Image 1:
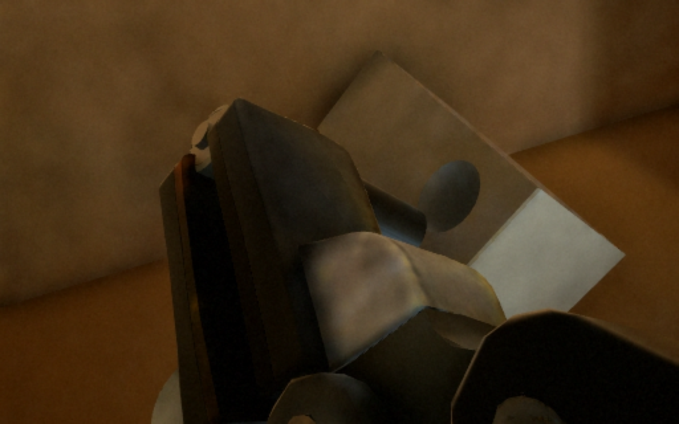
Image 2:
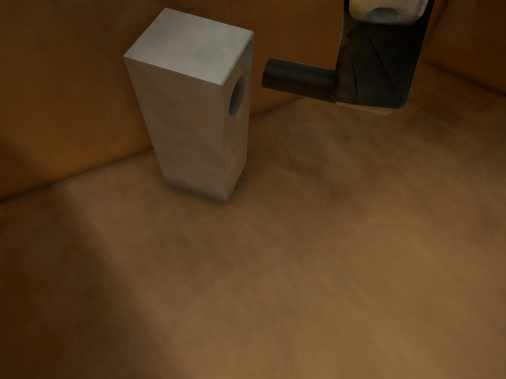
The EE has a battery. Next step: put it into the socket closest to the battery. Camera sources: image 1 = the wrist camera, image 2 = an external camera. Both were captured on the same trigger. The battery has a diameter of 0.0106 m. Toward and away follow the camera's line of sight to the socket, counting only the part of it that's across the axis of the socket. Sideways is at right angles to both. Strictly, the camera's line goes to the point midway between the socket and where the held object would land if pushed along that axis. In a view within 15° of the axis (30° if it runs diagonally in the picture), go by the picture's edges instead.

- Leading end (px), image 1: (405, 234)
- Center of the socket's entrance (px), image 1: (447, 196)
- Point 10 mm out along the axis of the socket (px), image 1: (413, 174)
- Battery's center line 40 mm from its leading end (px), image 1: (225, 144)
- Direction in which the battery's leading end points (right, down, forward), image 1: [0.71, 0.34, 0.62]
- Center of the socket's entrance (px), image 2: (237, 97)
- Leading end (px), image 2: (265, 72)
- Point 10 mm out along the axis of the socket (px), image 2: (264, 105)
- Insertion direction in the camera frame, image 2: [-0.94, -0.32, 0.13]
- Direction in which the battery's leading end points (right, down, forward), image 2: [-0.94, -0.27, 0.19]
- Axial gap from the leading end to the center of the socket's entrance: 6.7 mm
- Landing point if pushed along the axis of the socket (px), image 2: (247, 67)
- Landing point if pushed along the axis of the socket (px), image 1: (429, 247)

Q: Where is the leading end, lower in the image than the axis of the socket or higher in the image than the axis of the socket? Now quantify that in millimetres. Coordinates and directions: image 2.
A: Higher, 10.4 mm

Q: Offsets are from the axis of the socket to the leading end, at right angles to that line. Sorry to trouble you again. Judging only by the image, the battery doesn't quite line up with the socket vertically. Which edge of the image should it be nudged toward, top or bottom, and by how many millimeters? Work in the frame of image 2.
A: Bottom, 10.4 mm

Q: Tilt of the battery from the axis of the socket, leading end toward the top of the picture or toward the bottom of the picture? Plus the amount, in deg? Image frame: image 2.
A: Down, 3 deg

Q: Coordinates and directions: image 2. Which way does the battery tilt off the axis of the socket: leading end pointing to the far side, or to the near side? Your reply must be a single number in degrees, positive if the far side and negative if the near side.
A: +3

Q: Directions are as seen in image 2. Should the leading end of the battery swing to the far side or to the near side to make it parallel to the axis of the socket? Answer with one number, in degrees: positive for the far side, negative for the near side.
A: -3

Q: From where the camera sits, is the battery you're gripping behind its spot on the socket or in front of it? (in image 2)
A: Behind

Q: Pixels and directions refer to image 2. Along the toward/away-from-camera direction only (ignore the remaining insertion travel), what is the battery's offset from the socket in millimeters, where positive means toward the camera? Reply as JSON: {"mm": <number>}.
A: {"mm": -2.8}
